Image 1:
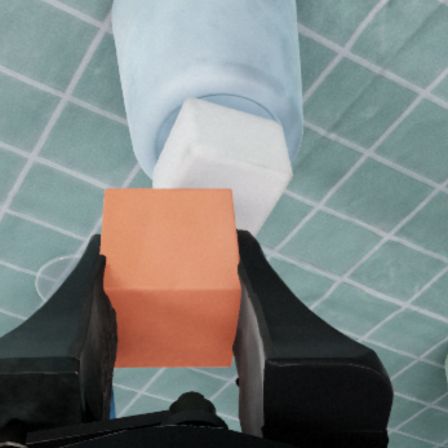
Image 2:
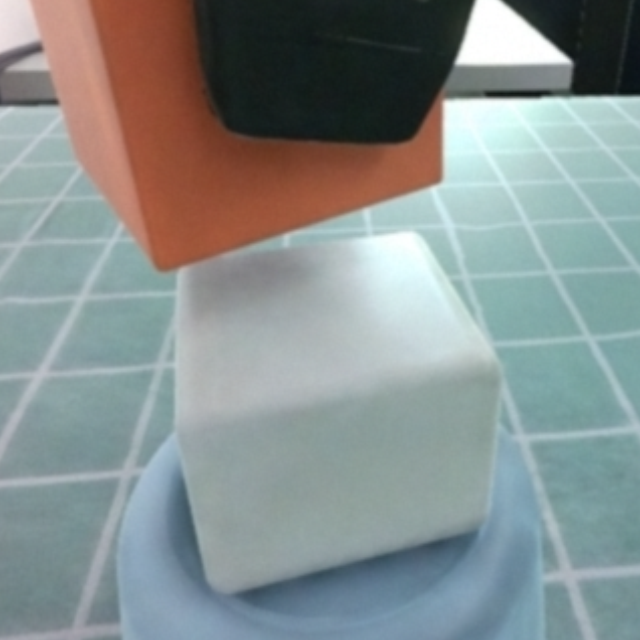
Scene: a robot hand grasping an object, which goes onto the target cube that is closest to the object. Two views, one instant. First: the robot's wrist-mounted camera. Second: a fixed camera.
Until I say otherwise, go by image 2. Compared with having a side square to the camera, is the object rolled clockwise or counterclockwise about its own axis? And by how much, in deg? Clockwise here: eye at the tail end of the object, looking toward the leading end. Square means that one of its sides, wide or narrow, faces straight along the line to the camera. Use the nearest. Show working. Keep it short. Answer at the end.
Across its leading end, its midline runs from (110, 211) to (370, 142)
Square to the camera, that would run from (107, 190) to (387, 158)
So it's rolled about 21° counterclockwise
Answer: counterclockwise, 21 degrees

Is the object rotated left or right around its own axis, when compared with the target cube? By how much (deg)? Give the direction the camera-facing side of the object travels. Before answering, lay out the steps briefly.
Across its leading end, its midline runs from (110, 211) to (370, 142)
Matched to the target cube, that would run from (106, 191) to (386, 156)
So it's rolled about 19° right
Answer: right, 19 degrees

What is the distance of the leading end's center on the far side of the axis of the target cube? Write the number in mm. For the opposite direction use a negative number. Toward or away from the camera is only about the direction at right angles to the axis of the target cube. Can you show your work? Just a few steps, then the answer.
Image 2: leading end at (254, 173), target cube at (324, 303)
Image 1: leading end at (167, 230), target cube at (221, 203)
Let g be the gap along the axis, d the offset away from image 2's camera, and s the offset to the right in image 2
s ≈ -7.1 mm
In image 2 it looks 17.2 mm out along the axis: 0.82 g + 0.57 d + 0.03 s = 17.2
In image 1 it looks 6.1 mm out along the axis: 0.69 g - 0.39 d - 0.61 s = 6.1
Solving: g = 10.9 mm, d = 14.8 mm
Answer: 14.8

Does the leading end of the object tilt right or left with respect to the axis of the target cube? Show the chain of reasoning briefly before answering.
Leading end at (254, 173)
10 mm back along its center line: (243, 97)
If it were straight, that would be at (245, 97)
The difference has a component of 2.7 px left
At about 8.56 px/mm, that's 2.7 / 8.56 = 0.3 mm
Its tail end leans asin(0.3 / 10) = 2° that way, so its leading end points right
Answer: right

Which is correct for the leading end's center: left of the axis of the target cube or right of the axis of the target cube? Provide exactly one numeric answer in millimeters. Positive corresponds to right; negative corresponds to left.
-7.1

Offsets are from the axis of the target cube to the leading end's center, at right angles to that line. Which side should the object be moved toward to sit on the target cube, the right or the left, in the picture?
right
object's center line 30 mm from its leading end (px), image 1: (169, 315)
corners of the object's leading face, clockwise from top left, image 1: (104, 186), (232, 186), (223, 269), (110, 269)
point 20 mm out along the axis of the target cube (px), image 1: (227, 252)
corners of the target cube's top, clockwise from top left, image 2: (178, 254), (419, 224), (507, 363), (175, 427)
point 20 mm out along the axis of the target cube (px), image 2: (315, 145)
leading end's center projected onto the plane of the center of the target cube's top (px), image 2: (262, 246)
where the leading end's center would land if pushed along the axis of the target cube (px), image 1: (166, 204)

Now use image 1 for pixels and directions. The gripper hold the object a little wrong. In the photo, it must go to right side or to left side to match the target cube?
Right side

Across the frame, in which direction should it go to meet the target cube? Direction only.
right
